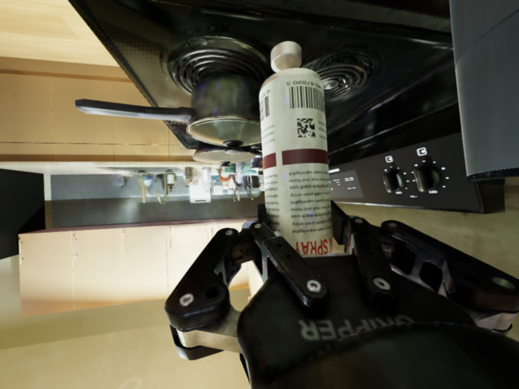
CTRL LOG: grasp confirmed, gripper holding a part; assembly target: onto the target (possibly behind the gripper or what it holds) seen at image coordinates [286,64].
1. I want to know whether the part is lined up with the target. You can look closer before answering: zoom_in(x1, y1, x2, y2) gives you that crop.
zoom_in(260, 0, 450, 190)
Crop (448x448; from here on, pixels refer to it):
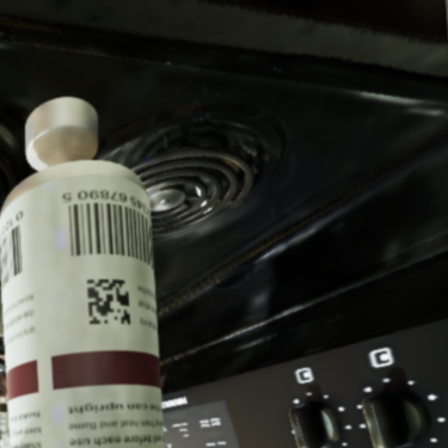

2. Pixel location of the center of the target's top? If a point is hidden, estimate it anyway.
(61, 153)

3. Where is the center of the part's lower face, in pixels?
(70, 206)

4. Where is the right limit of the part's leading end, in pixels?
(144, 195)

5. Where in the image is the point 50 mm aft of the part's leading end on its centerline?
(79, 345)

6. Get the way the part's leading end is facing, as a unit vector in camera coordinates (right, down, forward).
[-0.06, -1.00, 0.01]

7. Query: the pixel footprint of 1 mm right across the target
2.8

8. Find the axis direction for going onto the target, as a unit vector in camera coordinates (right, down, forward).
[-0.03, -1.00, 0.00]

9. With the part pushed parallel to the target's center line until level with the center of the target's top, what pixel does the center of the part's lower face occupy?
(68, 148)

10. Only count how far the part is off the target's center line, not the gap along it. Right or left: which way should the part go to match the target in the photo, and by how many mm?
Left, 3 mm

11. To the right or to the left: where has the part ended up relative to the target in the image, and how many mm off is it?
To the right, 3 mm

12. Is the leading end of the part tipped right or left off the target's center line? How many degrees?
Left, 1°

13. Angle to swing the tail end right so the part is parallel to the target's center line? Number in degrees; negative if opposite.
-1

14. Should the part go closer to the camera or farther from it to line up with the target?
Farther
